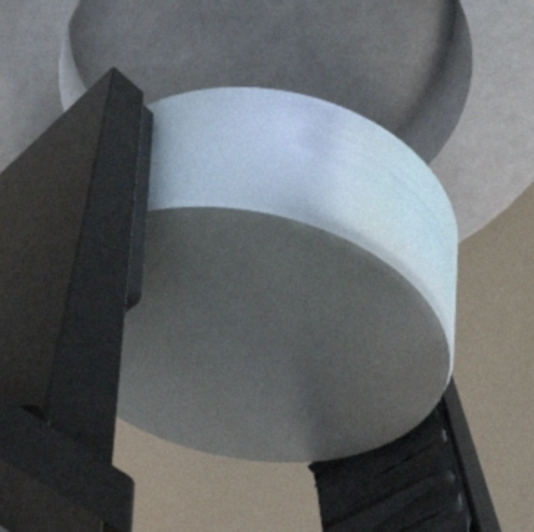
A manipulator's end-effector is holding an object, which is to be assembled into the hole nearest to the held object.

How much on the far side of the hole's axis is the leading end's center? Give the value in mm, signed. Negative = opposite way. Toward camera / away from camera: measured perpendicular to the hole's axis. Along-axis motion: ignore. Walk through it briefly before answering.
Leading end at (260, 238), hole at (263, 93)
Gap along the axis ≈ 13.5 mm
Pushed straight in, it lands at (258, 187)
Its miss has a component of 93.1 px to the far side
Scale that way ≈ 4.2 px/mm
Offset = 93.1 / 4.2 = 22.2 mm
=> 22.2

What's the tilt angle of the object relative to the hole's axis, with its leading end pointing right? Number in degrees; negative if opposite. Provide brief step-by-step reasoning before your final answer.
Leading end at (260, 238)
20 mm back along its center line: (243, 324)
If it were straight, that would be at (264, 324)
The difference has a component of 21.0 px left
At about 5.96 px/mm, that's 21.0 / 5.96 = 3.5 mm
Its rear end leans asin(3.5 / 20) = 10° that way, so its leading end points right
=> 10

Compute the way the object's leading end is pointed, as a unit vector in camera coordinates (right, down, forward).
[0.18, -0.74, 0.64]

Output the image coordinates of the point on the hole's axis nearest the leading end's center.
(266, 144)
